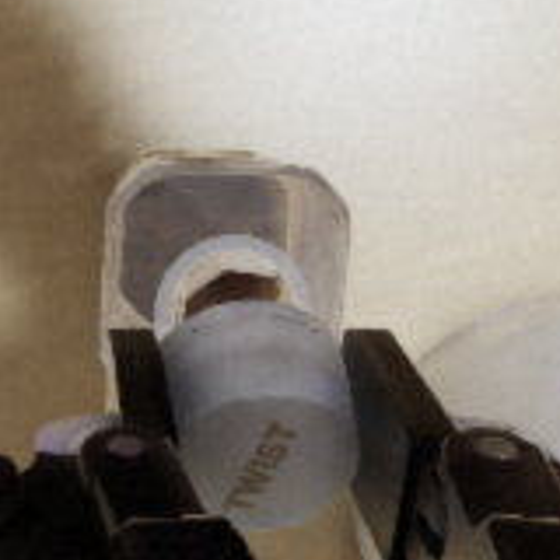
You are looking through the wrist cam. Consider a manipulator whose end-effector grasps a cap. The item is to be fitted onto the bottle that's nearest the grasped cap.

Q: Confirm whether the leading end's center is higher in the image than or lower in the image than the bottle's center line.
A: lower

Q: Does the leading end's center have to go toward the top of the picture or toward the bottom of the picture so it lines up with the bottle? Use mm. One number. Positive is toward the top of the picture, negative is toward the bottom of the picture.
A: 2

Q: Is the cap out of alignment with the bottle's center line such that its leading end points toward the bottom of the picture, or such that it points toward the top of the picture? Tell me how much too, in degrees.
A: up, 26°

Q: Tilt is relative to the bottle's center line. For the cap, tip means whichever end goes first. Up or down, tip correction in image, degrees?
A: Down 26°

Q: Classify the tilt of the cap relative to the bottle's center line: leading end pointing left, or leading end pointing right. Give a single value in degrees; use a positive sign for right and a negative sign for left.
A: -4

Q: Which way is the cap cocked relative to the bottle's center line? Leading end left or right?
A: left

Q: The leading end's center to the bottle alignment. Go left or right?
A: right

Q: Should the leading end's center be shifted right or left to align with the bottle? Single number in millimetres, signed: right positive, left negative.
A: 2
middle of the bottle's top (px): (239, 329)
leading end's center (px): (242, 378)
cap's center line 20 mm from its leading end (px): (259, 462)
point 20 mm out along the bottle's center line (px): (248, 351)

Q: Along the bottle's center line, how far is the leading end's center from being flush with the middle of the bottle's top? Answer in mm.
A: Unclear when looking along the axis: about 24 to 45 mm. A look from the side would help.
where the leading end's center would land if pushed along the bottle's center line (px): (229, 341)
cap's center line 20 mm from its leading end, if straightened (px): (254, 409)
